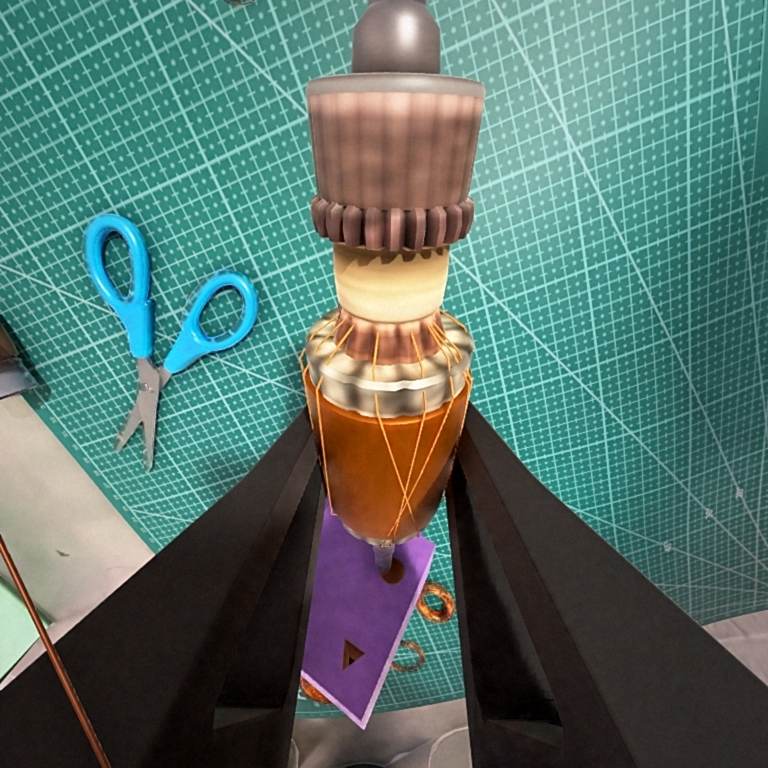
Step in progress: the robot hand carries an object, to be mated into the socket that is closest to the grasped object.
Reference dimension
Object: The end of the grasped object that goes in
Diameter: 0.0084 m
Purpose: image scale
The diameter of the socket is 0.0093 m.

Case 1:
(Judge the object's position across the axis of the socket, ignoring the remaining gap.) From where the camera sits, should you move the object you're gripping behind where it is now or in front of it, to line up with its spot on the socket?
In front

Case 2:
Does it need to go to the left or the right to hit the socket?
right

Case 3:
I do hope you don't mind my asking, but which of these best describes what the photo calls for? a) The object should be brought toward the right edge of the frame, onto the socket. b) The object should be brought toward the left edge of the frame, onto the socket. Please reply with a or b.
a

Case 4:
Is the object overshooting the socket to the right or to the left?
left
